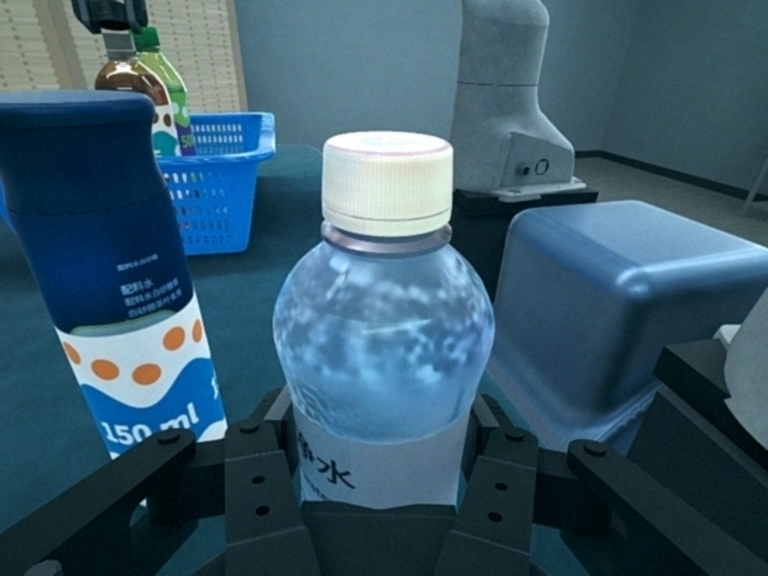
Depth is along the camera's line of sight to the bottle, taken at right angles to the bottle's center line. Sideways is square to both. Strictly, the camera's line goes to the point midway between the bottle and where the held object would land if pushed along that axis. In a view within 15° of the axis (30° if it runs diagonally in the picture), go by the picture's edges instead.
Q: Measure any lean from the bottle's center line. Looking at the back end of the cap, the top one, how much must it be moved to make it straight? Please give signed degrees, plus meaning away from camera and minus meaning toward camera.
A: -15°
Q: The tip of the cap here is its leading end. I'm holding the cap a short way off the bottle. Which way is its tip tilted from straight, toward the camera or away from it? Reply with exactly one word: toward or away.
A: toward
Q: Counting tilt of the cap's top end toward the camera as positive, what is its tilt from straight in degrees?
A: -15°
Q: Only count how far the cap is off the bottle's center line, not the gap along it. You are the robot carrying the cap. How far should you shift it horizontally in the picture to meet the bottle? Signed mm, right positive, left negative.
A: +1.3 mm
